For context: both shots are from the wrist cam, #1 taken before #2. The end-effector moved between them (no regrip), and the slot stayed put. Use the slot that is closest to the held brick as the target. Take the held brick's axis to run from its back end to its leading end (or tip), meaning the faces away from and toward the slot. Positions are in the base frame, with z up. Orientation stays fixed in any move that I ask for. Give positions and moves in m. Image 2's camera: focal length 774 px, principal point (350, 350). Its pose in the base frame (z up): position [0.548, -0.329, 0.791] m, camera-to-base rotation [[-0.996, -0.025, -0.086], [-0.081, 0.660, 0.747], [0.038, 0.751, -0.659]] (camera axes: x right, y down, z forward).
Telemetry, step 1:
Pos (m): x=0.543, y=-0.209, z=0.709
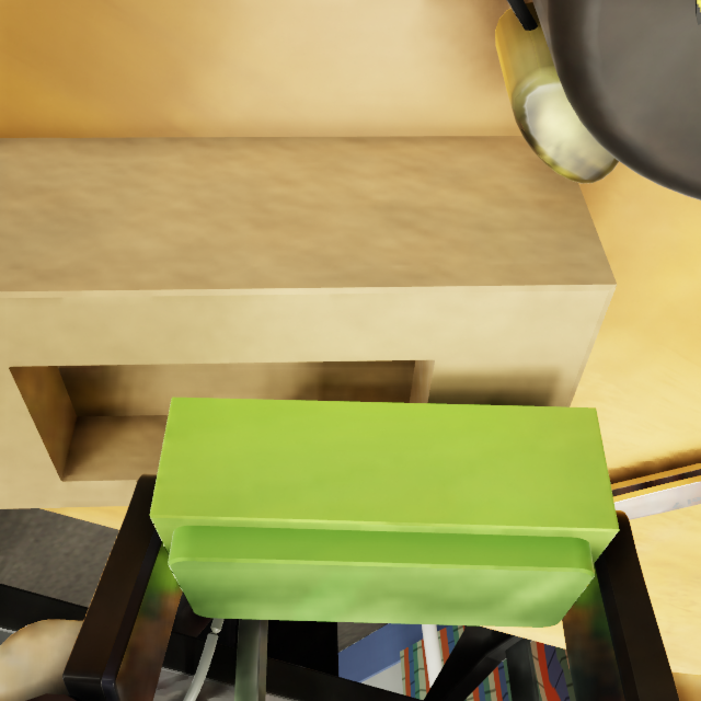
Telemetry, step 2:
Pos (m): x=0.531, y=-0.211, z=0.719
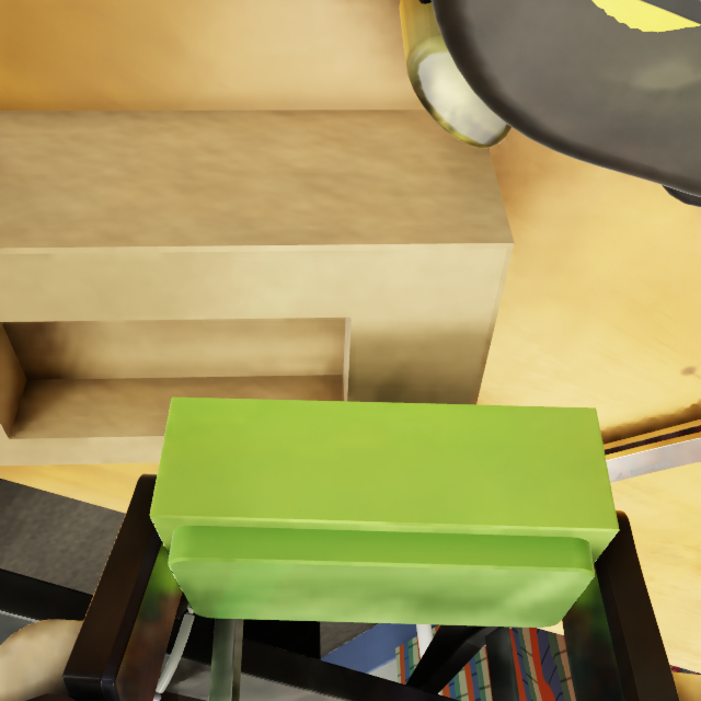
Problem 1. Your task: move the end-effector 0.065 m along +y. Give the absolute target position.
x=0.531, y=-0.146, z=0.719
